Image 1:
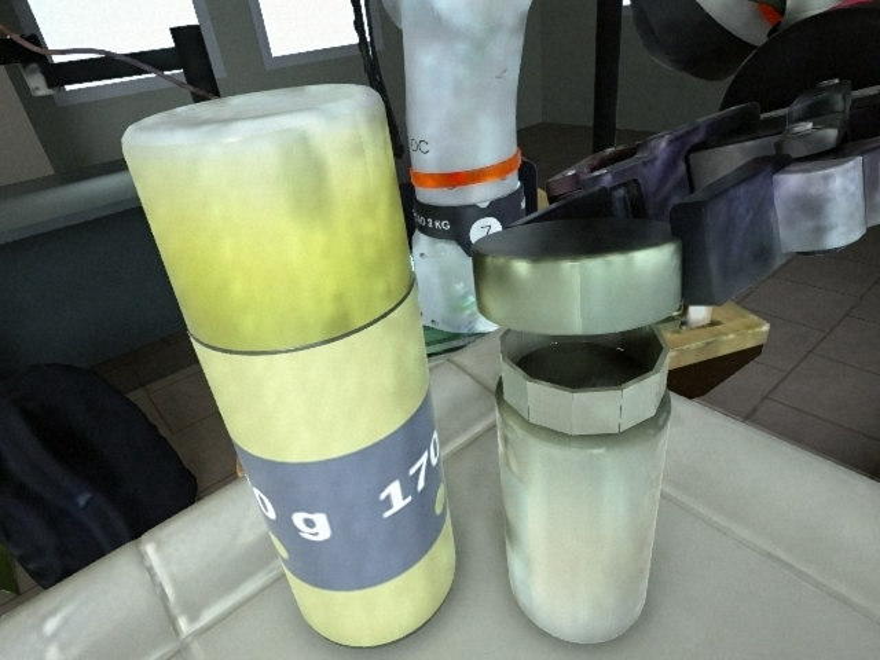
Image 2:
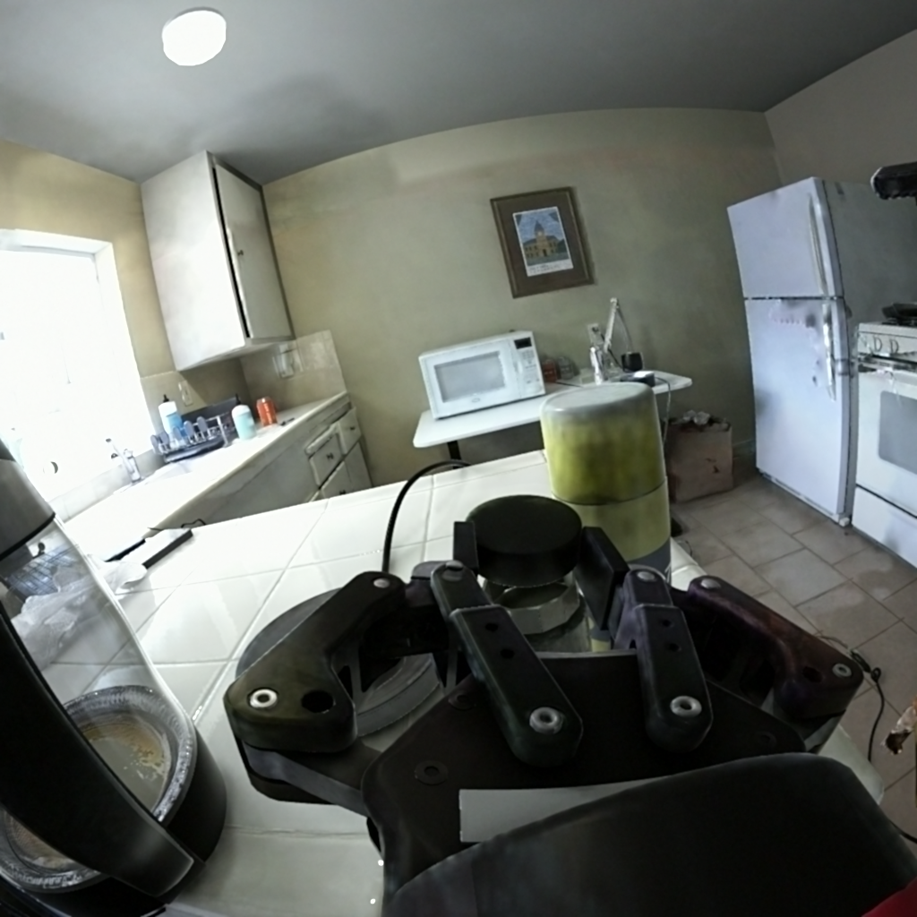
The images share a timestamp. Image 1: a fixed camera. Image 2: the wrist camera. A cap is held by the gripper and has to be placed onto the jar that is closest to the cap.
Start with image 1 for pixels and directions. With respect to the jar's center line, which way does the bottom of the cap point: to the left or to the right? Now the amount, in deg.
2.5° right
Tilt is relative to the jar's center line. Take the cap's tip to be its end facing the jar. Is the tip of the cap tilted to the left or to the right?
The tip is tilted to the right.
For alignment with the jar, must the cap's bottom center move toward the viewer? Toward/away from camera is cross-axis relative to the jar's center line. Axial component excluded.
no
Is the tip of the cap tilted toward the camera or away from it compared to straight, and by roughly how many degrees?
Toward the camera, 10.9°
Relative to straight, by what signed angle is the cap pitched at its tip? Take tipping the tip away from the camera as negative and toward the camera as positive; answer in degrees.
+10.9°
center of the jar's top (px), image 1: (580, 342)
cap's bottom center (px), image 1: (574, 300)
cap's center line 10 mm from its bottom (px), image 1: (573, 255)
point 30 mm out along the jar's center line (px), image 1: (583, 219)
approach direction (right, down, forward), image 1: [0.11, 0.85, 0.51]
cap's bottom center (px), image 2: (522, 552)
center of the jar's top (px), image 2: (528, 581)
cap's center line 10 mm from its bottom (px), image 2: (522, 530)
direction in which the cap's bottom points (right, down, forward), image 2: [0.08, 0.92, 0.39]
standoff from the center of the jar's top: 12.1 mm
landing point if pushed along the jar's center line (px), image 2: (528, 578)
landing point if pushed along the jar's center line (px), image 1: (573, 346)
